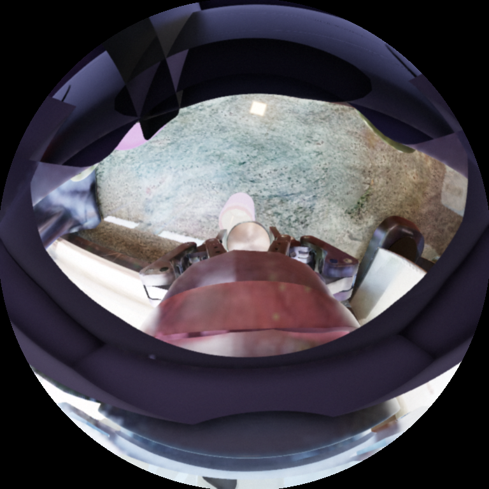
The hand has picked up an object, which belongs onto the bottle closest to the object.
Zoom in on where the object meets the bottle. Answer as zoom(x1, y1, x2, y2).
zoom(200, 190, 300, 290)
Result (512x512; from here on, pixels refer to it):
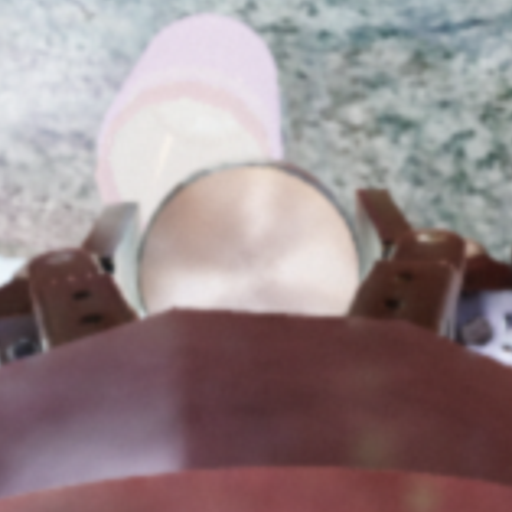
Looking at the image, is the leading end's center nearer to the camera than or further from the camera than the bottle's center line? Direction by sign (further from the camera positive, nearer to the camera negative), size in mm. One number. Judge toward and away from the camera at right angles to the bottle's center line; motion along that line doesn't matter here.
+12
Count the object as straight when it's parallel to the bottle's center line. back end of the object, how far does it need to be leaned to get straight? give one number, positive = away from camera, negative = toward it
+14°
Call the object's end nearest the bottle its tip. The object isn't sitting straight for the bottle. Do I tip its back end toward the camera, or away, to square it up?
Away
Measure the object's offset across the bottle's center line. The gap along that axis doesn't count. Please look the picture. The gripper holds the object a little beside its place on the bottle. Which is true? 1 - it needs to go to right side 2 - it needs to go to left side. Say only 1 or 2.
2
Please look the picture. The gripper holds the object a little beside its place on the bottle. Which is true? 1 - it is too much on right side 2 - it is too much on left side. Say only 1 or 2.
1
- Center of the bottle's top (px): [183, 178]
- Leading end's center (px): [250, 262]
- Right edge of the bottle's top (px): [272, 190]
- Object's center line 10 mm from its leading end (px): [249, 272]
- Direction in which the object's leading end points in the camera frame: [0.04, -0.21, 0.98]
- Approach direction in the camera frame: [0.04, -0.45, 0.89]
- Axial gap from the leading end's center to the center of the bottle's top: 13 mm
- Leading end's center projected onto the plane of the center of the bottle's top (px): [251, 237]
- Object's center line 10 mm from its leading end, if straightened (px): [249, 284]
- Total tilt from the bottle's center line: 15°
